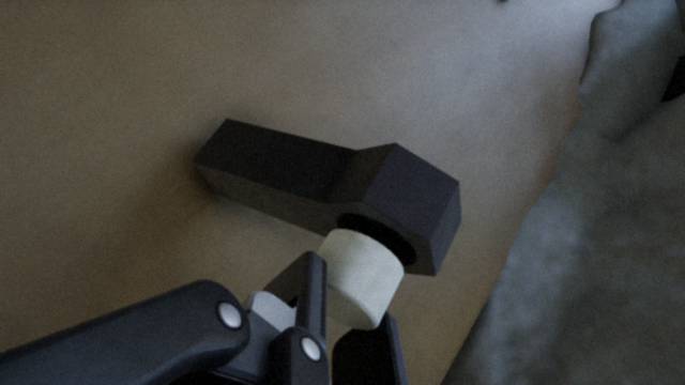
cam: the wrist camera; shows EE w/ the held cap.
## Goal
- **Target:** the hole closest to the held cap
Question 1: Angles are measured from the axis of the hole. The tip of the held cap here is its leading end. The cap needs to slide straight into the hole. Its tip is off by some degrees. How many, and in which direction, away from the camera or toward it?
4 degrees, away from the camera.
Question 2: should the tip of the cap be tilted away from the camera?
no
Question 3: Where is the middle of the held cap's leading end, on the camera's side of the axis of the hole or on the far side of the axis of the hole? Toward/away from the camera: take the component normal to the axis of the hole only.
Camera's side
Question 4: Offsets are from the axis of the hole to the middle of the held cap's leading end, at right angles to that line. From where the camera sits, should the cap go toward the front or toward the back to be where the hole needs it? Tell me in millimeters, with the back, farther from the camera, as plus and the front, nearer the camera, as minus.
+9 mm
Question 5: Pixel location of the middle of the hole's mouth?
[375, 240]
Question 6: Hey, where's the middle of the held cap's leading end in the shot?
[364, 255]
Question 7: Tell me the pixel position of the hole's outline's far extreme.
[368, 254]
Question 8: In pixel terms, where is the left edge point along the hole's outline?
[336, 218]
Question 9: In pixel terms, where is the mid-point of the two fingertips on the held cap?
[330, 303]
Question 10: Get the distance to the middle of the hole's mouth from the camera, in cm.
15.7 cm
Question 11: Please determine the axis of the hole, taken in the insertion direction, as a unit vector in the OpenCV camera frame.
[0.48, -0.77, 0.42]
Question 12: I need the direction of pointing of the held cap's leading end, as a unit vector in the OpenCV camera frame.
[0.47, -0.73, 0.49]
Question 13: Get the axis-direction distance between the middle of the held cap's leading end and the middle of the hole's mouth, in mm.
10 mm
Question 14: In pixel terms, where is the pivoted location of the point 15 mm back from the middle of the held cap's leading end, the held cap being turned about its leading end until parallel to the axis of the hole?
[341, 298]
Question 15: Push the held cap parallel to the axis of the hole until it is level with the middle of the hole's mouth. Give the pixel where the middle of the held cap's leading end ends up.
[378, 230]
